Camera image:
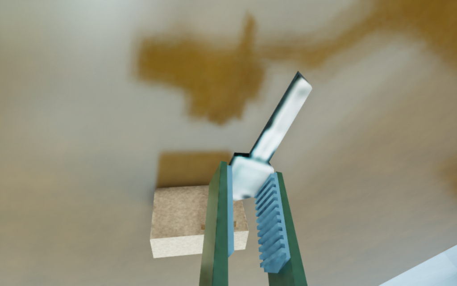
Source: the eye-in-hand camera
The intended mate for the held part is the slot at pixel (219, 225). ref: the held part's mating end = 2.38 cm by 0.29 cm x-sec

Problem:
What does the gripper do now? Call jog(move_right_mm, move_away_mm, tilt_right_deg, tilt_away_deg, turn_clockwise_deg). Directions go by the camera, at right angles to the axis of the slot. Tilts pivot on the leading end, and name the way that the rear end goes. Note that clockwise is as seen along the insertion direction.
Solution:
jog(-6.8, -0.1, -14, 4, -12)
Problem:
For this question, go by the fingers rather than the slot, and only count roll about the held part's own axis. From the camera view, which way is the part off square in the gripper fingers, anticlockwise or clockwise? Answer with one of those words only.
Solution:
clockwise
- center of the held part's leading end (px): [232, 198]
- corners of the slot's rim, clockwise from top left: [200, 223], [236, 220], [237, 226], [201, 229]
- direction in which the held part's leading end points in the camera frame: [-0.31, 0.68, 0.66]
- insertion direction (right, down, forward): [-0.07, 0.78, 0.62]
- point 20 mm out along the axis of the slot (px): [220, 207]
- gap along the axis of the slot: 30.6 mm
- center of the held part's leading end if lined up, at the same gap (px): [221, 197]
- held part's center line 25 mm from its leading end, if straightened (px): [236, 170]
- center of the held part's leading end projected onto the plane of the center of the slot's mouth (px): [228, 226]
